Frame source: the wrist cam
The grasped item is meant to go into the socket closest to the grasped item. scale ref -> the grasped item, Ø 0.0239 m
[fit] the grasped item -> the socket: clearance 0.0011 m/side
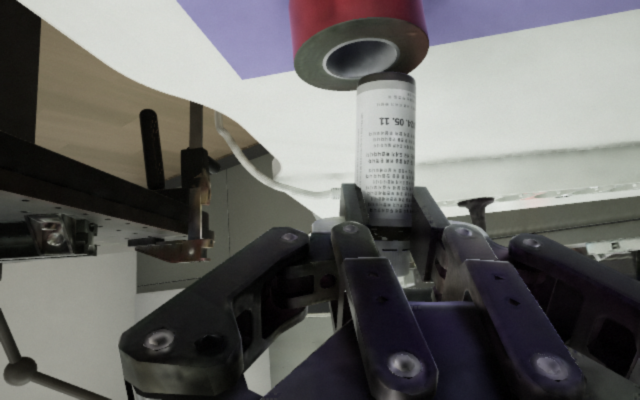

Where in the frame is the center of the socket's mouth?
(361, 60)
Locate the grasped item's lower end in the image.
(386, 80)
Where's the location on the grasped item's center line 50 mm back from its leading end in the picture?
(383, 203)
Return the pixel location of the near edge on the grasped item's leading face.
(385, 70)
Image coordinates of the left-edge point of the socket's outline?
(326, 66)
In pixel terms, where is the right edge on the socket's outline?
(396, 54)
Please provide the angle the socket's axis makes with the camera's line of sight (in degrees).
61°
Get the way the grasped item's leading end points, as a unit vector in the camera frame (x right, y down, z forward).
[0.03, -1.00, 0.04]
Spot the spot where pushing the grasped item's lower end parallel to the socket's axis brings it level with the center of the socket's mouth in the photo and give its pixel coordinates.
(385, 70)
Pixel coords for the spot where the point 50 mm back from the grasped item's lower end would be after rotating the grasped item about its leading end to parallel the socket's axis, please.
(401, 200)
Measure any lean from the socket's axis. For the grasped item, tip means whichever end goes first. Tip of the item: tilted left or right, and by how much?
Right by 8°
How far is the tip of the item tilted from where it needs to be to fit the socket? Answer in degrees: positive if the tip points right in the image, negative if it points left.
+8°
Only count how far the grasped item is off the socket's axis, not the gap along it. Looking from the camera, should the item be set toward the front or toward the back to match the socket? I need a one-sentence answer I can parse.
It should be set toward the front.
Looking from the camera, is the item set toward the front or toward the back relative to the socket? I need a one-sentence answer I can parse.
It is set toward the back.
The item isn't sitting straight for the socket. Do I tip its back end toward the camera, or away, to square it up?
Toward
